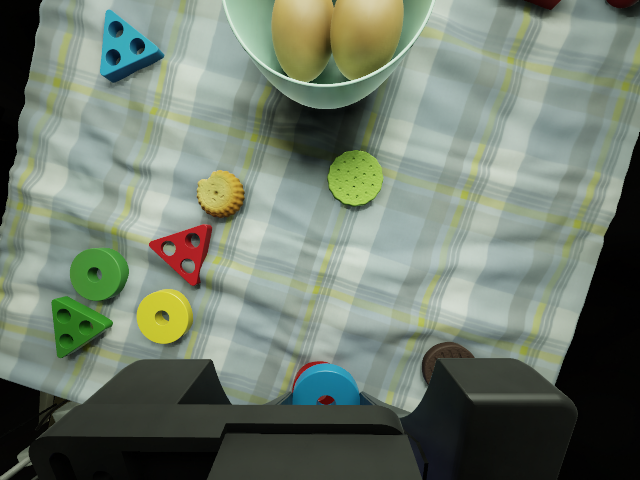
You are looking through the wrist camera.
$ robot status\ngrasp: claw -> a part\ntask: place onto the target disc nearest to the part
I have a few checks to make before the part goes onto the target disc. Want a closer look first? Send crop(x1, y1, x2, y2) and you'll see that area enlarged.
crop(220, 270, 430, 480)
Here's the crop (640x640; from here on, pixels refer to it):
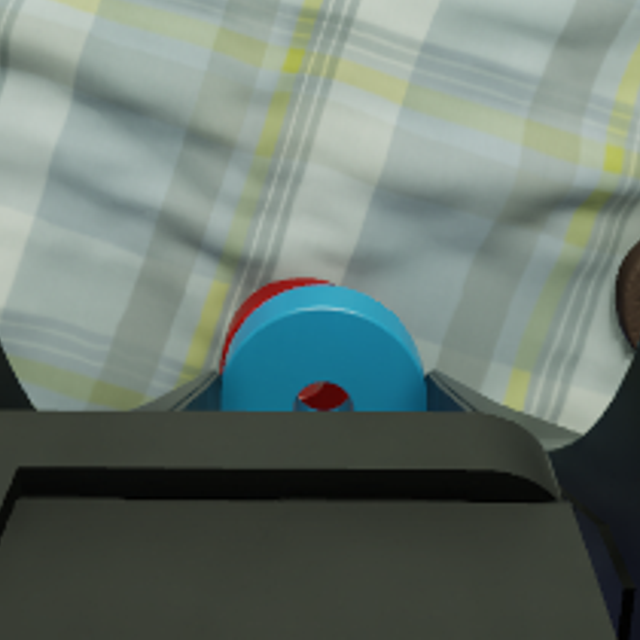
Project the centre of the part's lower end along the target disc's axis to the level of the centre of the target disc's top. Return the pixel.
x=324, y=295
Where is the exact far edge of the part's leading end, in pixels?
x=319, y=480
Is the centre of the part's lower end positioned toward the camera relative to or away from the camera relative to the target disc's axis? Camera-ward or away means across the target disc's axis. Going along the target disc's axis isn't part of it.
Toward
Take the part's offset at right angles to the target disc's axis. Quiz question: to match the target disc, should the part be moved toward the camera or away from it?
Away from it
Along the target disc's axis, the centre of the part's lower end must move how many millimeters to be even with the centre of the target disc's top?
29 mm
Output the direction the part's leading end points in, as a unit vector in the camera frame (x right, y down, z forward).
[0.02, -0.03, 1.00]
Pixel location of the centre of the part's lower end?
x=323, y=382
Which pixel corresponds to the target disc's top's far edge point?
x=299, y=455
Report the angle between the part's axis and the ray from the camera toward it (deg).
39°
